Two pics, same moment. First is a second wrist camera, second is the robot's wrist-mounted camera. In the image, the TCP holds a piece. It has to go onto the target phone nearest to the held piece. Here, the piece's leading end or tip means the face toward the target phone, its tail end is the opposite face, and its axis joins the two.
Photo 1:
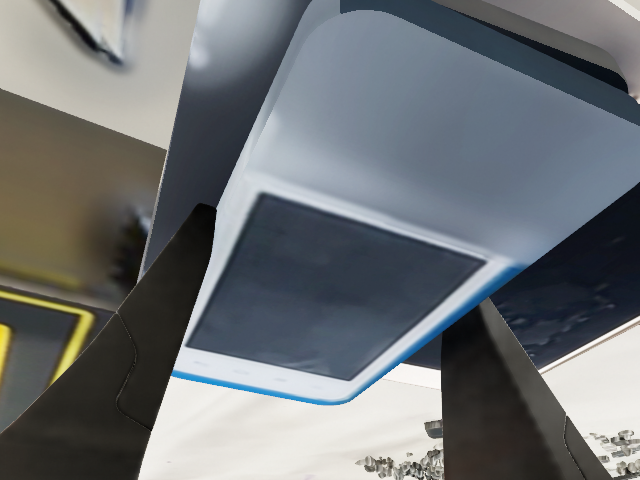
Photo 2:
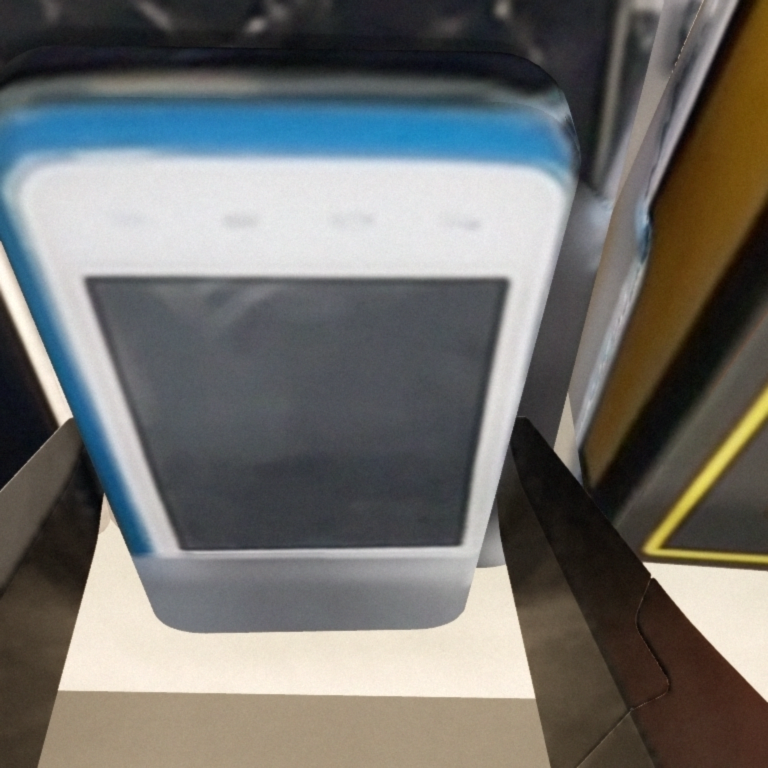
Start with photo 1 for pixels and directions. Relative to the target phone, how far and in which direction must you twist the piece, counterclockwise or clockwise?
Twist it 3° counterclockwise.
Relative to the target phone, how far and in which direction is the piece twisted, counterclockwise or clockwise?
It's twisted 3° clockwise.
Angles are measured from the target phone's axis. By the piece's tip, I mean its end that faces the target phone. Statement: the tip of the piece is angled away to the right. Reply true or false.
true
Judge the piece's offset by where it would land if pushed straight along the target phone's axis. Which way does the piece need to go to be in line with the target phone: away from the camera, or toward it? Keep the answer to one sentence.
It needs to go away from the camera.
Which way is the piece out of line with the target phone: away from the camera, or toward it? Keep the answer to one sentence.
It is out of line toward the camera.
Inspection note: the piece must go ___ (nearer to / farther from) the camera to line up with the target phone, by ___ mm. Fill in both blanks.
Farther from, 7 mm
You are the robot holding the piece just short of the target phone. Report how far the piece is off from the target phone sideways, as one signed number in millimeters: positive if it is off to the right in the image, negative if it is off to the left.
+7 mm
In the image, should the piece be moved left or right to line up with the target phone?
Left
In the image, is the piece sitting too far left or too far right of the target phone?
Right
